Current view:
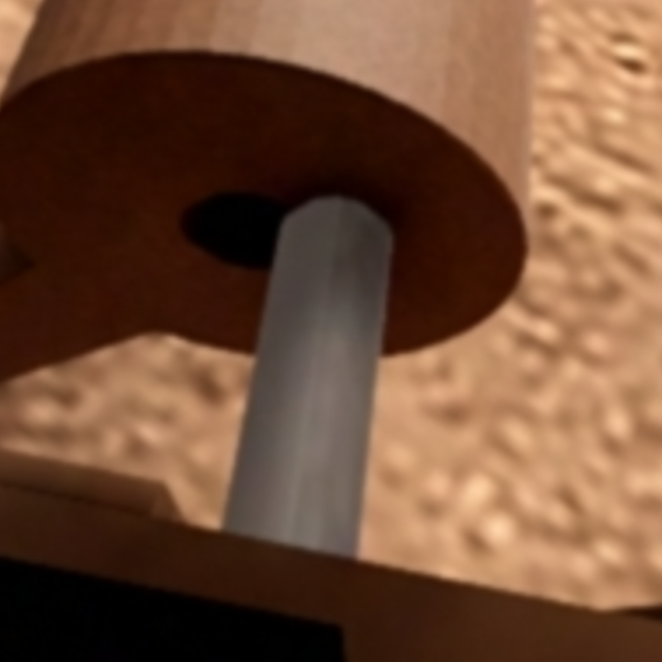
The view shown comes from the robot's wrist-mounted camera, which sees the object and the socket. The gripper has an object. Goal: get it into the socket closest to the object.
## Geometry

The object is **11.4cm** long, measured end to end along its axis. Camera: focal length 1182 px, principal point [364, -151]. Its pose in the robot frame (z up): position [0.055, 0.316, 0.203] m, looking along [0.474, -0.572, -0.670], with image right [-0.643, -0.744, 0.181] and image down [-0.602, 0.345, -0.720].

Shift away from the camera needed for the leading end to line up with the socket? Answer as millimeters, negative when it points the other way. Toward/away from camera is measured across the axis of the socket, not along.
4.9
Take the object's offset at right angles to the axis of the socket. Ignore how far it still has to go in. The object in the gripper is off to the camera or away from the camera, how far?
To the camera, 4.9 mm.
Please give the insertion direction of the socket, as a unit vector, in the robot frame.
[0.66, -0.75, 0.00]
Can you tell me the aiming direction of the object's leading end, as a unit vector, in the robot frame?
[0.66, -0.74, -0.14]
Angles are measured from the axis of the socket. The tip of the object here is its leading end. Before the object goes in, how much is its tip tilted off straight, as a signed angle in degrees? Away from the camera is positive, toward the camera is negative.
+8°
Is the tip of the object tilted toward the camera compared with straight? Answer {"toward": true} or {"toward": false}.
{"toward": false}
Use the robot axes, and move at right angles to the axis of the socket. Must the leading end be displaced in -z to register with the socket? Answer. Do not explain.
yes
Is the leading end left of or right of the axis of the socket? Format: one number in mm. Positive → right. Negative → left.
9.8
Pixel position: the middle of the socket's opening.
[248, 232]
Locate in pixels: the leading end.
[336, 234]
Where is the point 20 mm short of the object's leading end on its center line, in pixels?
[310, 401]
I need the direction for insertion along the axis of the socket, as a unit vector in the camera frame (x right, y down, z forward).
[0.13, -0.66, 0.74]
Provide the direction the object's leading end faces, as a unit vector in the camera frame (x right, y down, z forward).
[0.11, -0.55, 0.83]
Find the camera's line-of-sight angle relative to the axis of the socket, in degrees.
61
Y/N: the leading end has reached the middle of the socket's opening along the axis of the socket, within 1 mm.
yes
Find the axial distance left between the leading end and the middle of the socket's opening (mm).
1.0
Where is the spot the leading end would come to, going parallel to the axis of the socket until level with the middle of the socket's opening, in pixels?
[337, 227]
